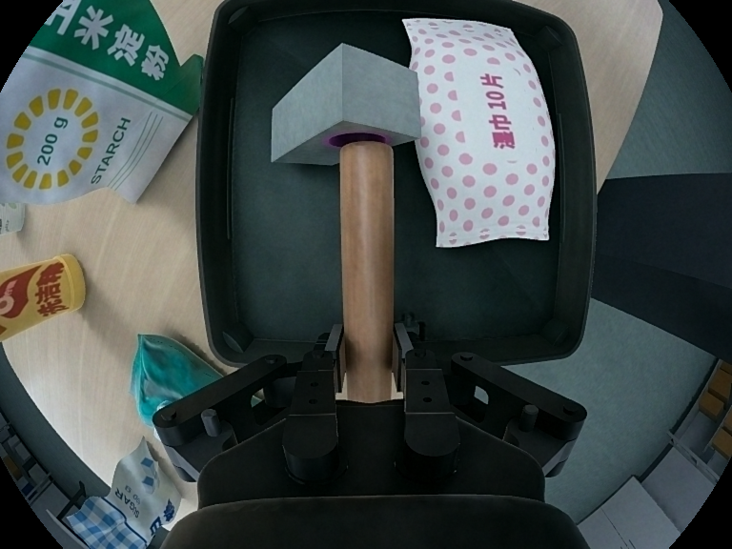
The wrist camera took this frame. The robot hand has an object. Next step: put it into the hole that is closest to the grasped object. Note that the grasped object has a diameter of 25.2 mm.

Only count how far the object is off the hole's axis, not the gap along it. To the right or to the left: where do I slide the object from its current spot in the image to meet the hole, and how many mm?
To the left, 4.2 mm
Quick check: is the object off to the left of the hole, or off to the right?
It's off to the right.
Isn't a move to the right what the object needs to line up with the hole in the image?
No
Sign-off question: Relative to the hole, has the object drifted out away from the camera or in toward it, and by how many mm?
Out away from the camera, 2.9 mm
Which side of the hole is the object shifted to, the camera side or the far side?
The far side, 2.9 mm.
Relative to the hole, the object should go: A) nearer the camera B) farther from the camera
A
